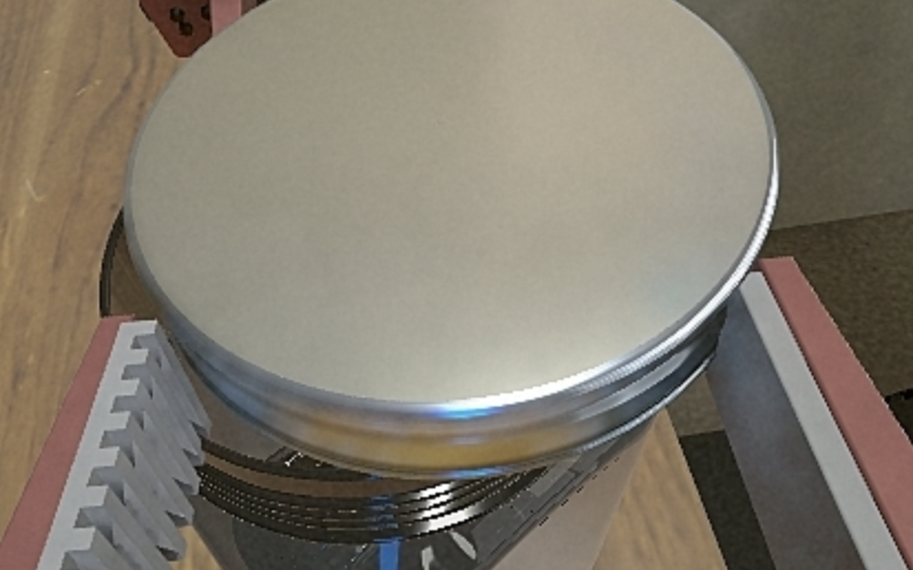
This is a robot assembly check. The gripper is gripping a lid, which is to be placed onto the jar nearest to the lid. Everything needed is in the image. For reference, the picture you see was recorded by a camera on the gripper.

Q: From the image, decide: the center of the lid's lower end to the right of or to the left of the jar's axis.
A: right
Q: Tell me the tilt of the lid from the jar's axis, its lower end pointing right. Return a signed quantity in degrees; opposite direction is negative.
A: 3
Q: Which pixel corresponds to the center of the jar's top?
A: x=361, y=232
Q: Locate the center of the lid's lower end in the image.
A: x=454, y=206
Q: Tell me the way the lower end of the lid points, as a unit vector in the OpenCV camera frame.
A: [0.08, 0.59, 0.80]
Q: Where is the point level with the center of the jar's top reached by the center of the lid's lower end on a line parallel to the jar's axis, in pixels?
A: x=455, y=224
